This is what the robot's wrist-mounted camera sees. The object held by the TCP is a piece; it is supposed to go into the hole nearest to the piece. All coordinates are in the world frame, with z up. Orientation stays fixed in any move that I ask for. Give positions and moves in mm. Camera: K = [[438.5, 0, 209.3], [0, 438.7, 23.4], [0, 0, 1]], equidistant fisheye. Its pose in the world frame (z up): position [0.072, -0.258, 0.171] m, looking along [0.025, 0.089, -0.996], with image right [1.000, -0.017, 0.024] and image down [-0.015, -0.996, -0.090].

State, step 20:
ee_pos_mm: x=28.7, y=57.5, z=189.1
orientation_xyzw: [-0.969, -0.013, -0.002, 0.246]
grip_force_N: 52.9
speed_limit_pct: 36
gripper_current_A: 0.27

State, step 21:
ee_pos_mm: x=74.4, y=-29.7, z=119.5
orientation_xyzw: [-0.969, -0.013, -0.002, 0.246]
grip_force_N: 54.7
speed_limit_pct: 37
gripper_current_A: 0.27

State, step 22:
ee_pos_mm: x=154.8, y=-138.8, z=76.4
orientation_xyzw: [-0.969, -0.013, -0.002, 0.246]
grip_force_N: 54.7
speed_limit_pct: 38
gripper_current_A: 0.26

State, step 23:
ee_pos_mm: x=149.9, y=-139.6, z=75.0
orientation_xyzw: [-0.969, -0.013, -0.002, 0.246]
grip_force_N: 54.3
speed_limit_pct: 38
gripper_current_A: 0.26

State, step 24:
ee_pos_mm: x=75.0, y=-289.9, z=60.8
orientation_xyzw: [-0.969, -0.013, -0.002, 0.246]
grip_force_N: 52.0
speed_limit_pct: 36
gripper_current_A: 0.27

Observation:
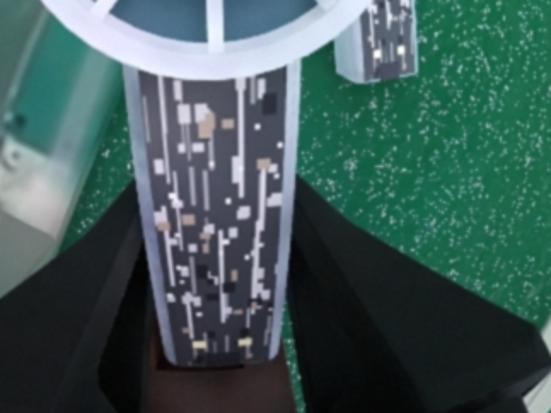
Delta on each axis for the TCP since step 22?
x=-79.8, y=-151.1, z=-15.6
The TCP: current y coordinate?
-289.9 mm
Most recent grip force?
52.0 N
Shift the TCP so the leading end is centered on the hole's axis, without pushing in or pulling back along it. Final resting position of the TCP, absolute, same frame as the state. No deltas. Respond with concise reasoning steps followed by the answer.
Now at x=75.0, y=-289.9, z=60.8
Move by x=-6.6, y=0.6, z=-1.8
x: 75.0 - 6.6 = 68.4
y: -289.9 + 0.6 = -289.3
z: 60.8 - 1.8 = 59.0
Answer: x=68.4, y=-289.3, z=59.0
